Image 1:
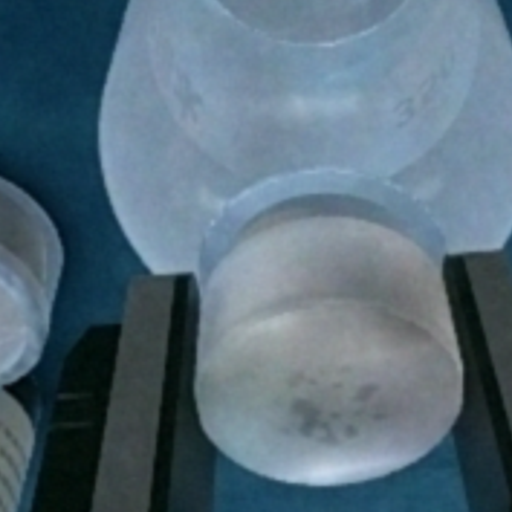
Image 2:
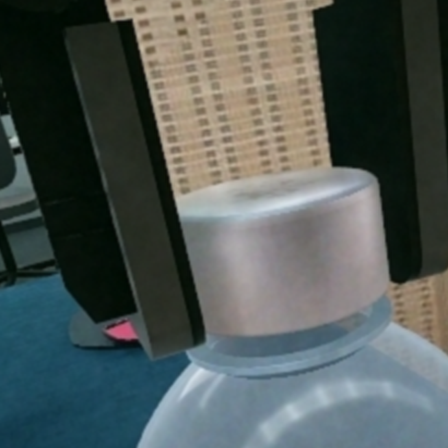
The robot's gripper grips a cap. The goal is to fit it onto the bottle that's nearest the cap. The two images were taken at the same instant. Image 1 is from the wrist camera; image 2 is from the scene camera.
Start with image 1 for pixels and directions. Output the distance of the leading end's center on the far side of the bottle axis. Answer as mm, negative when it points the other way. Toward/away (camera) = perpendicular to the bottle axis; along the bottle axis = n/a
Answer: +2.0
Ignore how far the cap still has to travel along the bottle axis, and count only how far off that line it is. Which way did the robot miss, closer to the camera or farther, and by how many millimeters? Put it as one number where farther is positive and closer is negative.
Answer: +2.0 mm
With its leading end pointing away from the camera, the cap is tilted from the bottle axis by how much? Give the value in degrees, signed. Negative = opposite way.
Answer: -1
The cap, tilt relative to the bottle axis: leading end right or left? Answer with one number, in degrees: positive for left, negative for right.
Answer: +1
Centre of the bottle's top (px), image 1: x=325, y=279
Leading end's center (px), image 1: x=325, y=315
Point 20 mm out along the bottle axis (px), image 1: x=330, y=397
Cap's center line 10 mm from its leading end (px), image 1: x=329, y=374
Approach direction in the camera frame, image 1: [-0.07, -0.71, 0.70]
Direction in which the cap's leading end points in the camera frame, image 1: [-0.09, -0.72, 0.69]
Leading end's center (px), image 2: x=285, y=294
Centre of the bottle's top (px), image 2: x=287, y=319
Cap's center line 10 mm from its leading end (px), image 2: x=273, y=225
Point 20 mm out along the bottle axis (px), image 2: x=260, y=184
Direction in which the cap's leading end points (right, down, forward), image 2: [0.15, 0.92, 0.36]
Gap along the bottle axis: 4.6 mm
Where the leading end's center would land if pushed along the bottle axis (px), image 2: x=291, y=323
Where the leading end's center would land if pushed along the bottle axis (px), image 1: x=324, y=291
